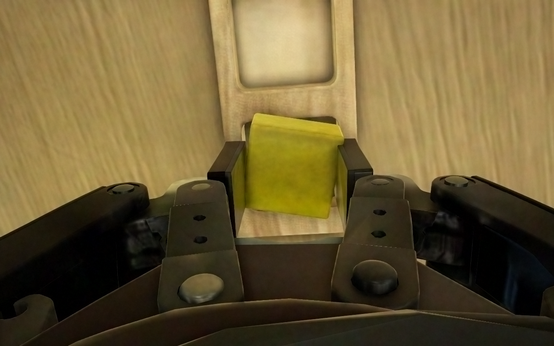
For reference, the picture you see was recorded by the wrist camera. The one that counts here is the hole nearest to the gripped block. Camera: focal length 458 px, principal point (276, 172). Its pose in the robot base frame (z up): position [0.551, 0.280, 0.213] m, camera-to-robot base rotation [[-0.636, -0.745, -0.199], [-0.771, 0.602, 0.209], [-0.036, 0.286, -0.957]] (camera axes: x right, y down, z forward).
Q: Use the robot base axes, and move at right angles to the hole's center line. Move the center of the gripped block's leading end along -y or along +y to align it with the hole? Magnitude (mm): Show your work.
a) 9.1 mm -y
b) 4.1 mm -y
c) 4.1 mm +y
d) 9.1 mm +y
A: Move right ≈ 0.6 mm, along [-0.64, -0.77, 0.00]
Move toward the bottom of the picture ≈ 7.2 mm, along [-0.77, 0.64, 0.00]
y: 0.6 × -0.77 + 7.2 × 0.64 = 4.1 mm
=> c
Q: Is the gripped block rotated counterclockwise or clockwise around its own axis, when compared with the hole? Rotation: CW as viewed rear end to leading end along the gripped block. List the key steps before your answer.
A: Across its leading end, its midline runs from (249, 151) to (332, 163)
Matched to the hole, that would run from (249, 160) to (332, 155)
So it's rolled about 12° clockwise
=> clockwise
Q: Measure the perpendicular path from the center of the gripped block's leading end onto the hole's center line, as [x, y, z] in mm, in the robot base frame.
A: [-5.9, 4.1, 0.0]
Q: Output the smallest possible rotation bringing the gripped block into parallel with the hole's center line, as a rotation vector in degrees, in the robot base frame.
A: [2, 3, 0]
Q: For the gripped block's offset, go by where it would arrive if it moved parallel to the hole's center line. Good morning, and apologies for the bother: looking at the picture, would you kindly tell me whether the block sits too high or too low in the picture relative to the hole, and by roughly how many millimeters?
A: Too high, by 7.2 mm
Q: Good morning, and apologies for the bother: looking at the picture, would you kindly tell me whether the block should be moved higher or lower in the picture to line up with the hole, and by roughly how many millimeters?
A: Lower, by 7.2 mm
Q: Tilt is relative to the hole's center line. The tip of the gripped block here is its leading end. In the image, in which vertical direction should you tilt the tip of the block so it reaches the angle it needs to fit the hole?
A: Down
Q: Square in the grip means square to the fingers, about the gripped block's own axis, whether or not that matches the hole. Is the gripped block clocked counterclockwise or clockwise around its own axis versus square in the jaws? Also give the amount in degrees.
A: clockwise, 10°
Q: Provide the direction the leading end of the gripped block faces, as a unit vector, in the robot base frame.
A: [0.05, -0.03, -1.00]
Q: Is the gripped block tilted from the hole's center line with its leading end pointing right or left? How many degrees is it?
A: 0°
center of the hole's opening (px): (292, 165)
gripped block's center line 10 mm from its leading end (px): (291, 166)
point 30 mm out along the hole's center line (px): (292, 188)
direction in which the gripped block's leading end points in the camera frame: [0.03, -0.35, 0.94]
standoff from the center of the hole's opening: 15.6 mm
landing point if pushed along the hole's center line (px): (291, 148)
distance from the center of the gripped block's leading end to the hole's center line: 7.2 mm
